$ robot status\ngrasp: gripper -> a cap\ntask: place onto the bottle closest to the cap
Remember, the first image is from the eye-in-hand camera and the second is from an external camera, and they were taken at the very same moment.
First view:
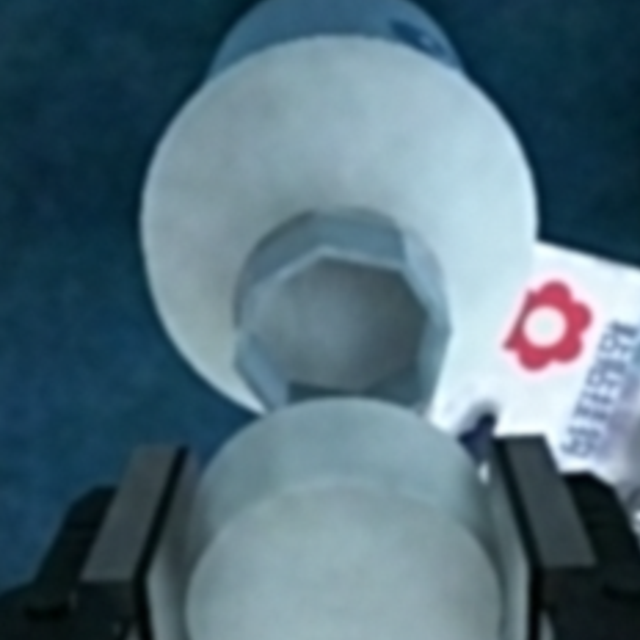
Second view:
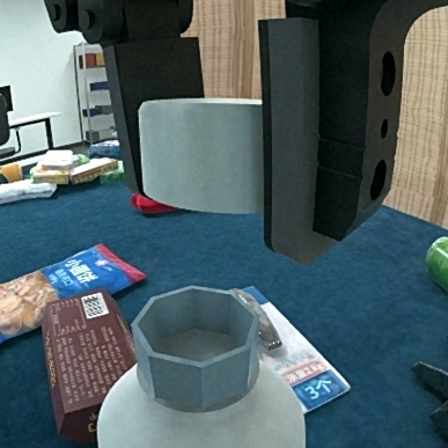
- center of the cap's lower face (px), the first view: [342, 530]
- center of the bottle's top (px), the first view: [341, 349]
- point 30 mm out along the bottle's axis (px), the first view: [343, 455]
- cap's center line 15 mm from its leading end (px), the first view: [344, 606]
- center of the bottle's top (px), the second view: [196, 320]
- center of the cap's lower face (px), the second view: [230, 184]
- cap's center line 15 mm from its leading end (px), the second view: [232, 112]
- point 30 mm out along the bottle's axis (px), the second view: [192, 196]
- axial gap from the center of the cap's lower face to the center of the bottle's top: 30 mm
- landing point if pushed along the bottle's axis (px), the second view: [228, 304]
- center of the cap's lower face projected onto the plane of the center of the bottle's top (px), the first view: [340, 414]
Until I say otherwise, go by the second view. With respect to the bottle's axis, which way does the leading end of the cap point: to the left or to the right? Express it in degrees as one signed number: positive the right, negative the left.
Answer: -0.9
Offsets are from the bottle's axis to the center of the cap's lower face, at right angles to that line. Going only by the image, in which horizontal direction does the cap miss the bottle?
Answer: Rightward
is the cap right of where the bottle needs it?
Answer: yes
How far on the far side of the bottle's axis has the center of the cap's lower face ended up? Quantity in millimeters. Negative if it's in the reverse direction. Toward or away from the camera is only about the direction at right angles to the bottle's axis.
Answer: 6
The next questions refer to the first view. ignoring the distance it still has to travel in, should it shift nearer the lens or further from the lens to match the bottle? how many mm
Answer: nearer the lens, 10 mm
